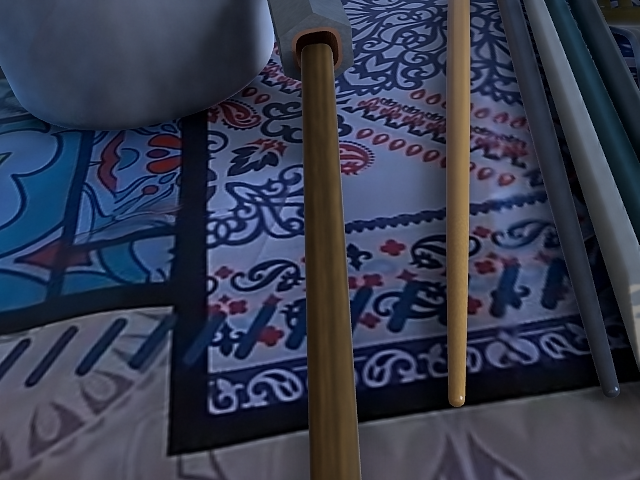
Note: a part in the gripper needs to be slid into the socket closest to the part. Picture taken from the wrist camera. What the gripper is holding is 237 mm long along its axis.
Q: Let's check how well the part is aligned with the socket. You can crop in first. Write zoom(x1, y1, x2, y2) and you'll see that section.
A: zoom(250, 0, 390, 140)
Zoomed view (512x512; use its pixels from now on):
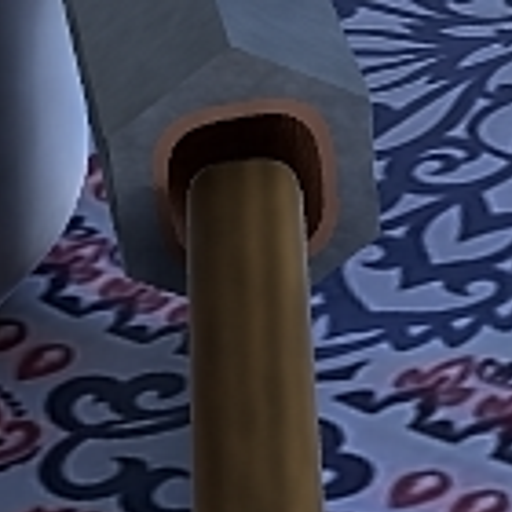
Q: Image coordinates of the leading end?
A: (245, 202)
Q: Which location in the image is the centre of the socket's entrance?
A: (246, 189)
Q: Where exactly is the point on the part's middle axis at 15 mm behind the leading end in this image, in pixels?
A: (251, 352)
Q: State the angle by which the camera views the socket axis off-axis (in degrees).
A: 27°
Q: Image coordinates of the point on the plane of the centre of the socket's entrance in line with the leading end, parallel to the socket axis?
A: (243, 198)
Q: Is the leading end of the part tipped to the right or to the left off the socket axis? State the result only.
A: Right
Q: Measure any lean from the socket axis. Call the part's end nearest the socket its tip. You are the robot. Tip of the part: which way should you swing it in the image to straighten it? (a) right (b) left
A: b
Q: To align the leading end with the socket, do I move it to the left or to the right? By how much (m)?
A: 0.000 m
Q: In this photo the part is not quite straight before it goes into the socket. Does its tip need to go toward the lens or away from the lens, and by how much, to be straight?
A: Away from the lens, 6°
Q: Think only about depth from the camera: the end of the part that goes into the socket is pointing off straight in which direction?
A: Toward the camera
